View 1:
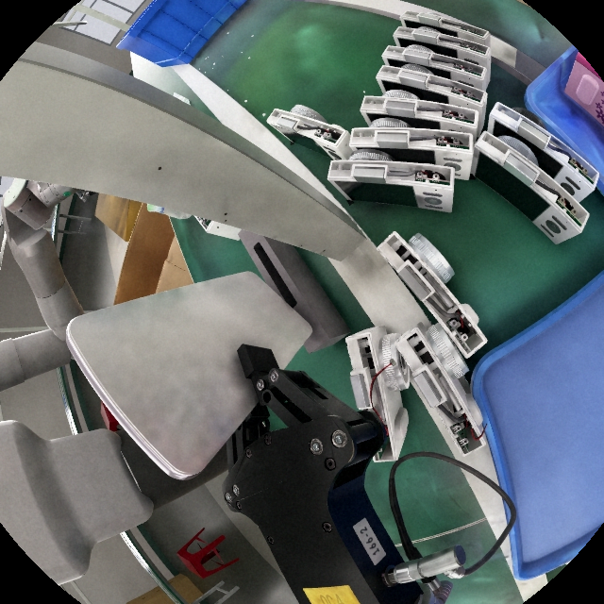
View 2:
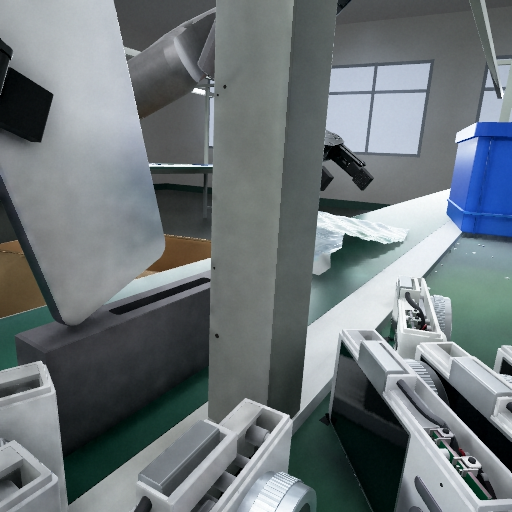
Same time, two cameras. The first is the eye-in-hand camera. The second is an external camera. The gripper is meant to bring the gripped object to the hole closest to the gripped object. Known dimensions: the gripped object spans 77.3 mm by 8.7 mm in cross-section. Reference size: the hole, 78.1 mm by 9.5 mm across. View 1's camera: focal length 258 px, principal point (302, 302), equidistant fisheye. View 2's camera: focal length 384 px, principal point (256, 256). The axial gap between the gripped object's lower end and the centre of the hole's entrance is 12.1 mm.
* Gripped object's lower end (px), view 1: (280, 301)
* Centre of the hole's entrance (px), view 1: (273, 273)
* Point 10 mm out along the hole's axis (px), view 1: (267, 272)
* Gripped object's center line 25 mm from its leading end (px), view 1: (268, 308)
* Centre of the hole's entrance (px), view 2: (167, 293)
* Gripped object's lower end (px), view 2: (120, 286)
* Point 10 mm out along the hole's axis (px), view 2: (167, 277)
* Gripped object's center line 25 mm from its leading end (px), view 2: (107, 245)
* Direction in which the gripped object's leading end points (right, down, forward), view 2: [0.06, 0.85, 0.52]
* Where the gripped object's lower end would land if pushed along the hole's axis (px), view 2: (120, 307)
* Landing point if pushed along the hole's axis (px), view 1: (287, 301)

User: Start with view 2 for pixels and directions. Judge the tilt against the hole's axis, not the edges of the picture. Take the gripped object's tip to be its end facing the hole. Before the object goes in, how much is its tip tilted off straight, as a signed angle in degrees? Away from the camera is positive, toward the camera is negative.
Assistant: +14°

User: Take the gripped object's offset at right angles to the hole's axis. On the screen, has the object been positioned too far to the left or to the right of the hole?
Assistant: It has been positioned too far to the left.

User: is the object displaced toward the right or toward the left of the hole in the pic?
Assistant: toward the left

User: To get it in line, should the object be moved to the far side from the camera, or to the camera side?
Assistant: To the far side from the camera, 18.0 mm.

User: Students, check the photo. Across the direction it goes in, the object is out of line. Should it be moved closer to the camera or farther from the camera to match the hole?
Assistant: Farther

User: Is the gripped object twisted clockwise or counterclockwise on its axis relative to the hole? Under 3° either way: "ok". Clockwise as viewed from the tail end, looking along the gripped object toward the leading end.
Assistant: Counterclockwise

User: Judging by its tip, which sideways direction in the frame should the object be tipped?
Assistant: Left

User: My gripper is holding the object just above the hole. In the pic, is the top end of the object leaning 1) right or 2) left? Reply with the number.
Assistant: 2

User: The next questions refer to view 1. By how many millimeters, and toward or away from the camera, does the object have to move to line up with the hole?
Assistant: 18.5 mm away from the camera.

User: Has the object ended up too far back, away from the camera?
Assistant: No
